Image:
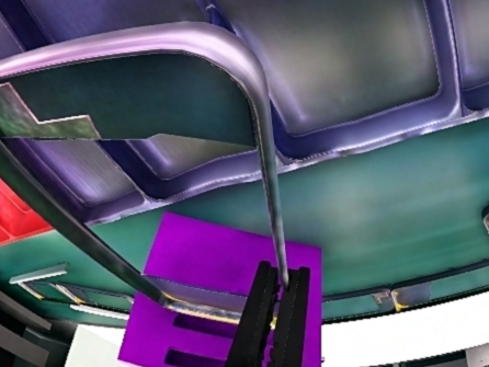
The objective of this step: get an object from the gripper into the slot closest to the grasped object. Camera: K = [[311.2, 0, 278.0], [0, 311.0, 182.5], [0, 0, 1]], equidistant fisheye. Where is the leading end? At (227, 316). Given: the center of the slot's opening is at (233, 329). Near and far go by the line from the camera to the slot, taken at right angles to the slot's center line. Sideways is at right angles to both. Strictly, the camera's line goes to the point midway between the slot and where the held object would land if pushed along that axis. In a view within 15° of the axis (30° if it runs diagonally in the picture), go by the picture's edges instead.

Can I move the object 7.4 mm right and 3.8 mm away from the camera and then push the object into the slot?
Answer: No. Tilt the object's back end 15° right and 15° away from the camera, pivoting on its leading end. Twist it 4° counterclockwise, as seen from its back end. Then make that move, and push it straight in.
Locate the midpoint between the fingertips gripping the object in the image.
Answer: (285, 277)
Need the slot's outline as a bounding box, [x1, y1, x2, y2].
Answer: [173, 309, 291, 347]
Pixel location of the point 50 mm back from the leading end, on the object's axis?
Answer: (203, 294)
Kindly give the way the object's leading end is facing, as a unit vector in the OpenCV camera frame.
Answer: [0.06, 0.58, 0.81]
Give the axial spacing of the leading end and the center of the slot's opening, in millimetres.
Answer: 30.0 mm
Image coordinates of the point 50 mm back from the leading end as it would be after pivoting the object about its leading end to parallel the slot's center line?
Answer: (242, 282)
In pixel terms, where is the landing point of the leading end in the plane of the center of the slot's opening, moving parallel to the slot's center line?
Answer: (221, 329)
